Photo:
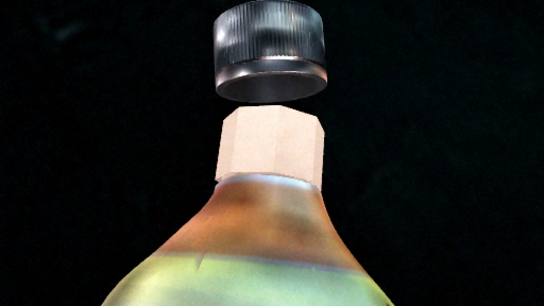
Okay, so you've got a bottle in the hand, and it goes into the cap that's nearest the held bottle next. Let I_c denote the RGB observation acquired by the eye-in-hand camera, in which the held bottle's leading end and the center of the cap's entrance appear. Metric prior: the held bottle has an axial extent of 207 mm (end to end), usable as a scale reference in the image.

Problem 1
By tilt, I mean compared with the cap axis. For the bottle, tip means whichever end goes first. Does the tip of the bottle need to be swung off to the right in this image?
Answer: No.
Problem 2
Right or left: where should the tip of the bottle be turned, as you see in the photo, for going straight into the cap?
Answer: left
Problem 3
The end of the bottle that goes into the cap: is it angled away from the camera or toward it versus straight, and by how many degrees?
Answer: Away from the camera, 11.7°
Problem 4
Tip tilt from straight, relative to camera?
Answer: 11.7° away from the camera.
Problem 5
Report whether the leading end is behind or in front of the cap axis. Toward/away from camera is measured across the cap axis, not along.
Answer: In front
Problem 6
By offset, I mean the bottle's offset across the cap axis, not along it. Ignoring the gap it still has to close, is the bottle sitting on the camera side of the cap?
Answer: Yes
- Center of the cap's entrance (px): (271, 88)
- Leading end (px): (274, 125)
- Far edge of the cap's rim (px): (272, 100)
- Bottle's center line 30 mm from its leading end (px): (261, 248)
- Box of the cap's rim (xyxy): [224, 74, 319, 100]
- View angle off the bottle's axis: 68.5 deg
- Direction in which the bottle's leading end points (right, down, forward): [0.10, -0.95, 0.30]
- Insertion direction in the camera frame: [-0.06, -0.99, 0.11]
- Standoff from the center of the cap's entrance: 12.4 mm
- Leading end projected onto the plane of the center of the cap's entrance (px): (271, 77)
